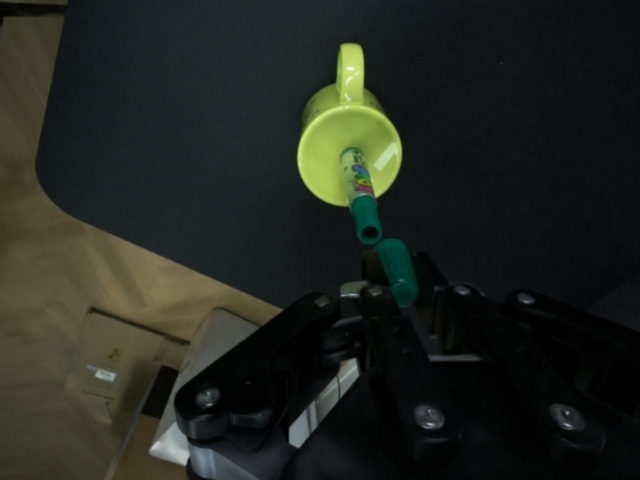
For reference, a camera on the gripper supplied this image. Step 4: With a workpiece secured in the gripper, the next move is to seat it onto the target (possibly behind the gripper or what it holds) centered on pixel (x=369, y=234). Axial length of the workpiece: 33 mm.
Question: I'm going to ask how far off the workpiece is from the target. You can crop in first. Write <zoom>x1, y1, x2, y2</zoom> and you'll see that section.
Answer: <zoom>300, 200, 450, 350</zoom>
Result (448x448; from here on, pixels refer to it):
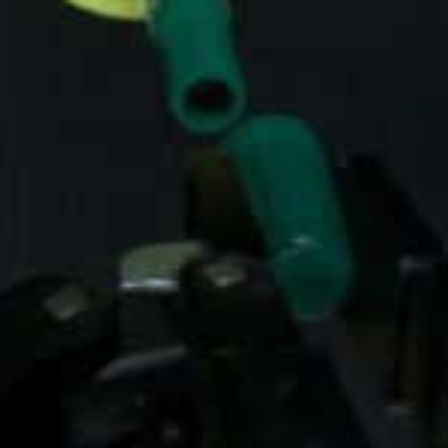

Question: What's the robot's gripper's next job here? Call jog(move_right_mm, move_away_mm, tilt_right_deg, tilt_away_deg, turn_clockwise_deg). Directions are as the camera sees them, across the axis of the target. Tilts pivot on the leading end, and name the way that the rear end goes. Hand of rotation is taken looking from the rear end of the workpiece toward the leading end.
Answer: jog(-6.9, -2.9, 0, 4, 0)
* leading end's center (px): [267, 161]
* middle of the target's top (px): [208, 102]
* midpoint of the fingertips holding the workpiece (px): [272, 215]
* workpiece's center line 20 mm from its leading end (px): [287, 231]
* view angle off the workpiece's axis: 32°
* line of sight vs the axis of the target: 32°
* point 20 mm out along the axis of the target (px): [224, 167]
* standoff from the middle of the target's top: 1.71 cm
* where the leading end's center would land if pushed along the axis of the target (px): [251, 106]
